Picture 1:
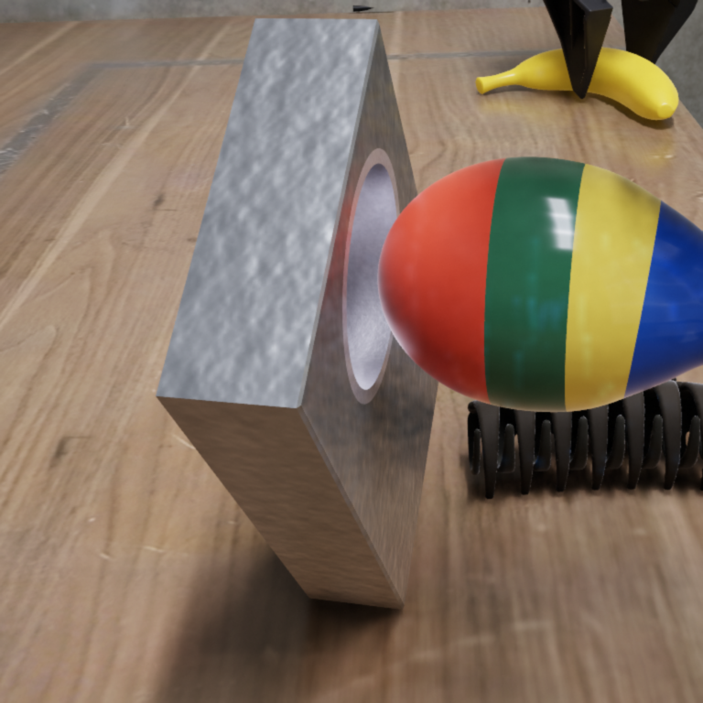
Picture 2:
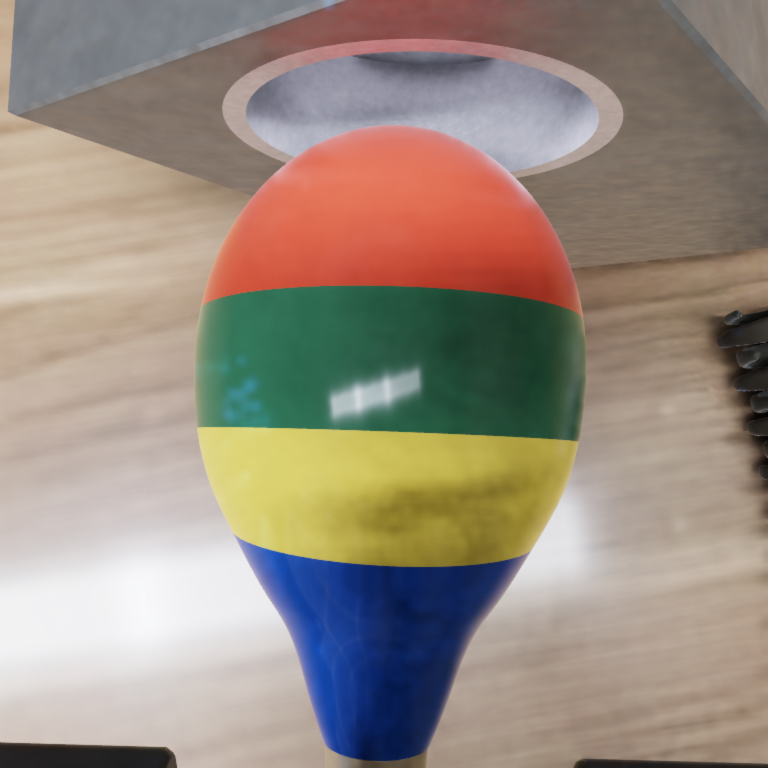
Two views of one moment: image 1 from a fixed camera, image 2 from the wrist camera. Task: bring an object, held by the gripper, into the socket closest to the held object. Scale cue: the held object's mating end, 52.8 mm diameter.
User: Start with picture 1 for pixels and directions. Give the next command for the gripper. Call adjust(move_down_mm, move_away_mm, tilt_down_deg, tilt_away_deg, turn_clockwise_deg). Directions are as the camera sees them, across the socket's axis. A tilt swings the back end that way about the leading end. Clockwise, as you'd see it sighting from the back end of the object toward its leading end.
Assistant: adjust(2.5, 4.7, -3, -1, 0)

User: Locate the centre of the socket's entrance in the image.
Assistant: (374, 277)

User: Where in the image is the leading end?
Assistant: (380, 267)

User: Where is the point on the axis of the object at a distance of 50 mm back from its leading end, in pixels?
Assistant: (596, 292)

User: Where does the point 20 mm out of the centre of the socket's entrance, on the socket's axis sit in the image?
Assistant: (457, 282)

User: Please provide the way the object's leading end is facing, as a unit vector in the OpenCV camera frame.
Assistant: [-0.97, -0.13, 0.21]

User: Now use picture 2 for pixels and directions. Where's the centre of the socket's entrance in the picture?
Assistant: (420, 127)

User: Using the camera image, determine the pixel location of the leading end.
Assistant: (399, 131)

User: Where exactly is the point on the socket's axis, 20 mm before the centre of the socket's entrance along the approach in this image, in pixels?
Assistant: (417, 254)

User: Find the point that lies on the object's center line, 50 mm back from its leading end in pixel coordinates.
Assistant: (386, 465)

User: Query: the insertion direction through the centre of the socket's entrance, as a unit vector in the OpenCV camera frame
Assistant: [0.03, -1.00, 0.08]

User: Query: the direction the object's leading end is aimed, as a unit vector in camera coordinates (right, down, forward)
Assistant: [0.04, -1.00, 0.02]

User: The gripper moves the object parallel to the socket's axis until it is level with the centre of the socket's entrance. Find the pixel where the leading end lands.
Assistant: (399, 116)

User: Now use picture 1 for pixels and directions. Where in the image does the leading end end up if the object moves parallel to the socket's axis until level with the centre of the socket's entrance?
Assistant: (370, 266)
